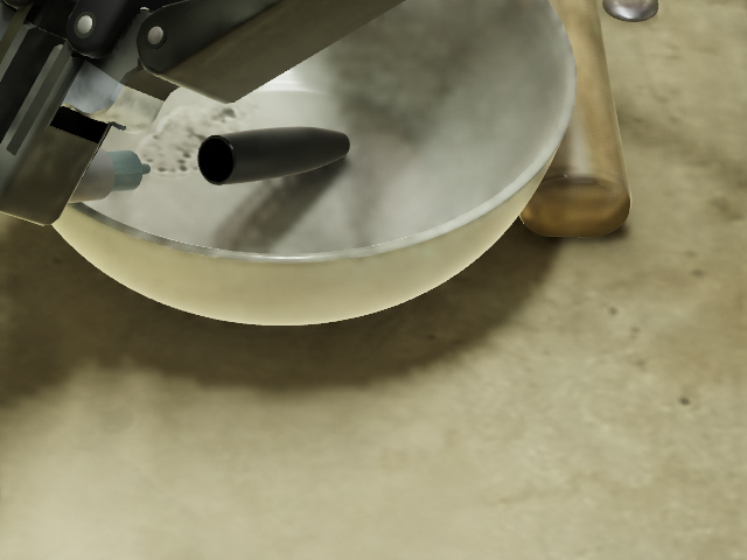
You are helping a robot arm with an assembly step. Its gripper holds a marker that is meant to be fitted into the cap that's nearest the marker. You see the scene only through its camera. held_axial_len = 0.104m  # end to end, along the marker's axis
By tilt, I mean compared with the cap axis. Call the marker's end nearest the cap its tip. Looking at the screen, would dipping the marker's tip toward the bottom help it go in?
No
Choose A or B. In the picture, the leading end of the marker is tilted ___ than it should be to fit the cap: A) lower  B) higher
A
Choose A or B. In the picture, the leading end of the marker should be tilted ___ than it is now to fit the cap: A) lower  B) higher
B
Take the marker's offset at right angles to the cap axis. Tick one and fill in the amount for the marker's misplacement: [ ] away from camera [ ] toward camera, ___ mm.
Toward camera, 5 mm
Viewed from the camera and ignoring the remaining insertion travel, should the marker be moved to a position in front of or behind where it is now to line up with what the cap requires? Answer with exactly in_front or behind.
behind
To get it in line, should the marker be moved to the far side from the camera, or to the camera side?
To the far side from the camera, 5 mm.
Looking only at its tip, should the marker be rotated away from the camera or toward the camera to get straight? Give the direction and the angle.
Away from the camera, 4°
